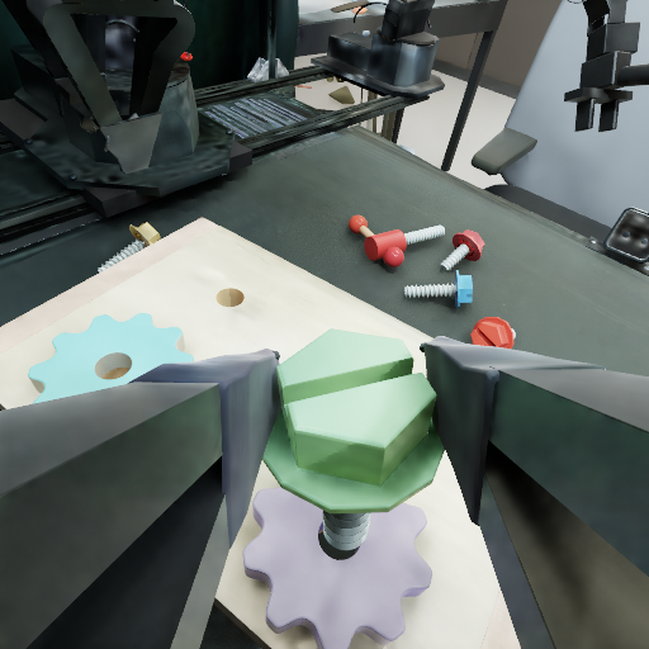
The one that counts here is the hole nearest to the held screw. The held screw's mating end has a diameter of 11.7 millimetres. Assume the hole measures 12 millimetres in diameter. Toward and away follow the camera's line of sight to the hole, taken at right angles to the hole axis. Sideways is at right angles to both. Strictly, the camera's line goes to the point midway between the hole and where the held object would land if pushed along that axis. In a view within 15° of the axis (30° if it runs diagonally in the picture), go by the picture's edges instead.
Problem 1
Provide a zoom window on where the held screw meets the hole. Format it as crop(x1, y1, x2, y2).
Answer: crop(270, 400, 460, 590)
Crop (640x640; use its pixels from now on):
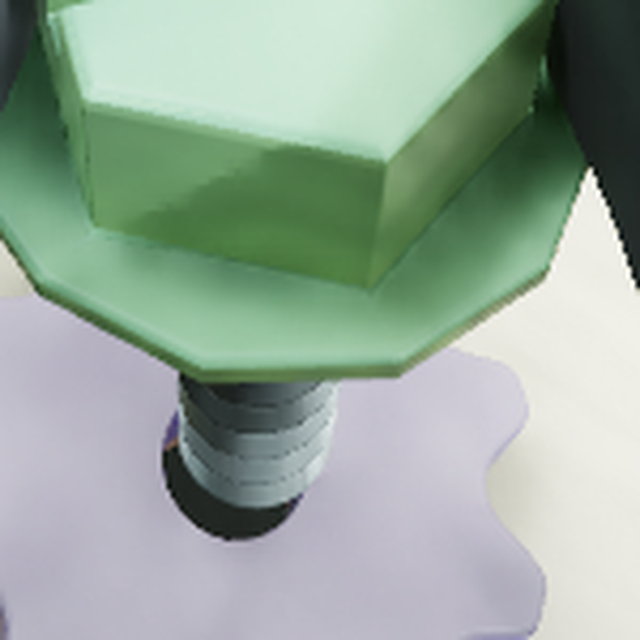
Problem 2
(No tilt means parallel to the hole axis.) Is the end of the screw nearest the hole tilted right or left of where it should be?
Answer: right
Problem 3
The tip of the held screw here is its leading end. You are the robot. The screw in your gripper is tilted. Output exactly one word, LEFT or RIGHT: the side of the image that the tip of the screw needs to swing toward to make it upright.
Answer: LEFT
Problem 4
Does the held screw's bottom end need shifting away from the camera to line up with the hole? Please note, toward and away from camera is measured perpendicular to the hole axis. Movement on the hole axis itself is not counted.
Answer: Yes
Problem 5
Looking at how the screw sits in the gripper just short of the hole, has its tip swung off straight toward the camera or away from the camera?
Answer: Its tip has swung 2° toward the camera.
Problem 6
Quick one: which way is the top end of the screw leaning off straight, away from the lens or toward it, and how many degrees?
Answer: Away from the lens, 2°
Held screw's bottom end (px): (248, 436)
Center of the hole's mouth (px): (234, 459)
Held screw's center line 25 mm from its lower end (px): (256, 267)
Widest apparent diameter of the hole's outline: 157 px
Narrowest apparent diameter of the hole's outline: 142 px
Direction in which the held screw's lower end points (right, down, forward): [0.01, 0.75, 0.66]
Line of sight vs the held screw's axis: 23°
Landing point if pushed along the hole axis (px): (230, 479)
